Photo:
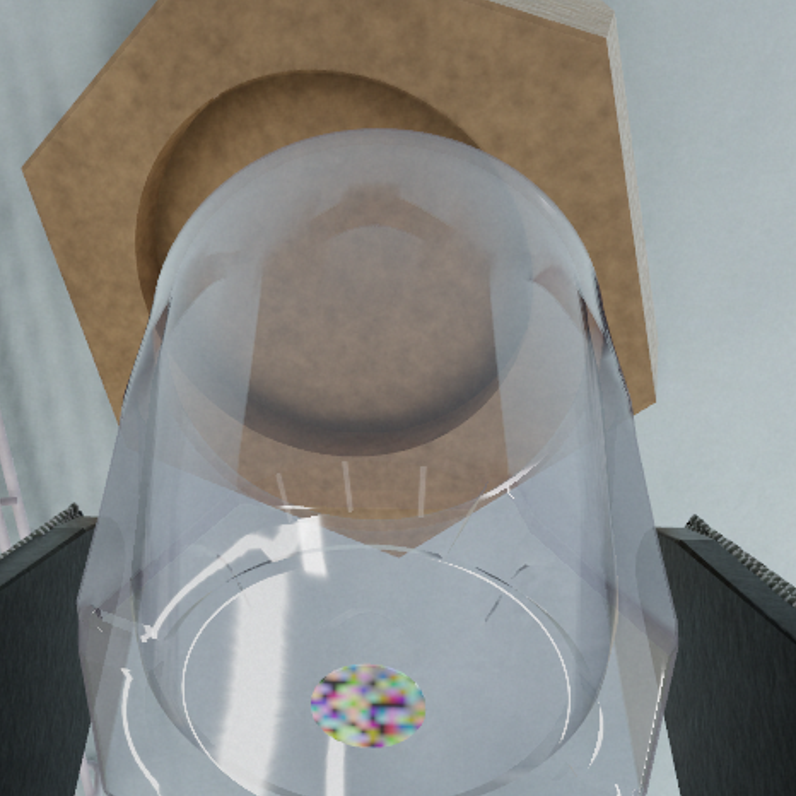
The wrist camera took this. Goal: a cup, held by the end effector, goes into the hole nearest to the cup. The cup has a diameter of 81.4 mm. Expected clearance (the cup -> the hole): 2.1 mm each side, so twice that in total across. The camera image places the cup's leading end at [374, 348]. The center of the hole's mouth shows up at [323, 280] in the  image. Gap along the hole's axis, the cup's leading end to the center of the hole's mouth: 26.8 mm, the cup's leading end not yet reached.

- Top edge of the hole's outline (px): [327, 70]
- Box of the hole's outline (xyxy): [135, 70, 531, 456]
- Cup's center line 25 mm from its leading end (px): [372, 418]
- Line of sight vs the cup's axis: 27°
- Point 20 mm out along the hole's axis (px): [293, 320]
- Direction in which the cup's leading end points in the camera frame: [0.08, -0.50, 0.86]
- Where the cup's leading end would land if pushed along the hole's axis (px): [405, 291]
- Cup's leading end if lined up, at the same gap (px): [282, 335]
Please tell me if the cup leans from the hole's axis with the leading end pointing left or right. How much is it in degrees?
13° left
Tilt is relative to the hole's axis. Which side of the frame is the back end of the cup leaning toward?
Right
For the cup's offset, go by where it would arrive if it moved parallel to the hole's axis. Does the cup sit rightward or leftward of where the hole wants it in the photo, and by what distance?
Rightward, 18 mm
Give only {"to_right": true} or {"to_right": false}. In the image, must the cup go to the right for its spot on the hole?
{"to_right": false}
